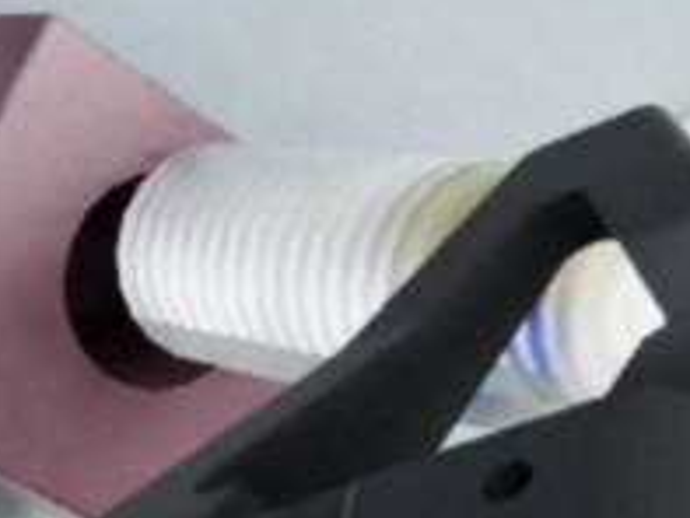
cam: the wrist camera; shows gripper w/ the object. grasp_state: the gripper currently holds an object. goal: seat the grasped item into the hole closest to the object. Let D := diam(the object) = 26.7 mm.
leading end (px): x=204, y=251
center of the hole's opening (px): x=163, y=280
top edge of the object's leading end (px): x=222, y=149
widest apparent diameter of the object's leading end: 206 px
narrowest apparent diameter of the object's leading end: 175 px
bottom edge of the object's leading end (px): x=186, y=354
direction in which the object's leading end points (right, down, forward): [-0.51, -0.02, 0.86]
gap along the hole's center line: 5.7 mm
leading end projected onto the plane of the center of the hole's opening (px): x=181, y=247
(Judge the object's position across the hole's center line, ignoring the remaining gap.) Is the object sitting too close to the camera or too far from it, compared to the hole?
Too far
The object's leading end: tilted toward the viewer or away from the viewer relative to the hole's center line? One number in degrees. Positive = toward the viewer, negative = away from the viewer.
+1
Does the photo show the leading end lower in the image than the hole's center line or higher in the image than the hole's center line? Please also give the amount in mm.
higher, 4.5 mm
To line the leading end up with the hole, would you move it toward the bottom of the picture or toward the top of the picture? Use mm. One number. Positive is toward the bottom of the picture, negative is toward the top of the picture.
+4.5
